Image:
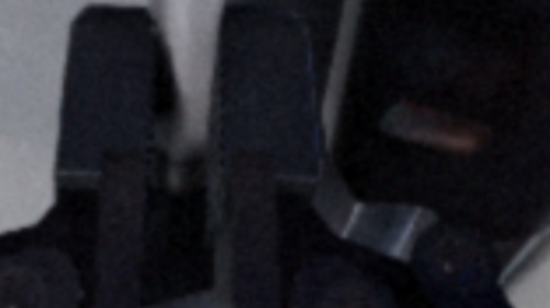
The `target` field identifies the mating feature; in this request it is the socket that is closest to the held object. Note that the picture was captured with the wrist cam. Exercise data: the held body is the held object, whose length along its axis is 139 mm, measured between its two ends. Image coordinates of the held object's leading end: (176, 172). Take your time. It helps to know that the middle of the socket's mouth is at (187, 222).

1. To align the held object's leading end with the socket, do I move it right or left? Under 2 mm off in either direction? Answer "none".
none

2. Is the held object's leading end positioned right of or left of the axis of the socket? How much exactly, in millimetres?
Left, 2 mm

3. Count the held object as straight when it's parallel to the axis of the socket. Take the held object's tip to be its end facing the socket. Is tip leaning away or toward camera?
toward

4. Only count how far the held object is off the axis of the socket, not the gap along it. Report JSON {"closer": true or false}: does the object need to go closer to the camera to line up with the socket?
{"closer": true}

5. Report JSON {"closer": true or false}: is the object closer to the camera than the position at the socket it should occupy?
{"closer": false}

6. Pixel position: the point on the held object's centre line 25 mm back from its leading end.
(184, 32)

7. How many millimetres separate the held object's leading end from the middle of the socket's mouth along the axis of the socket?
6 mm

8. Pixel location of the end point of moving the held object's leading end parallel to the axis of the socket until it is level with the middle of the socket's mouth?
(175, 196)
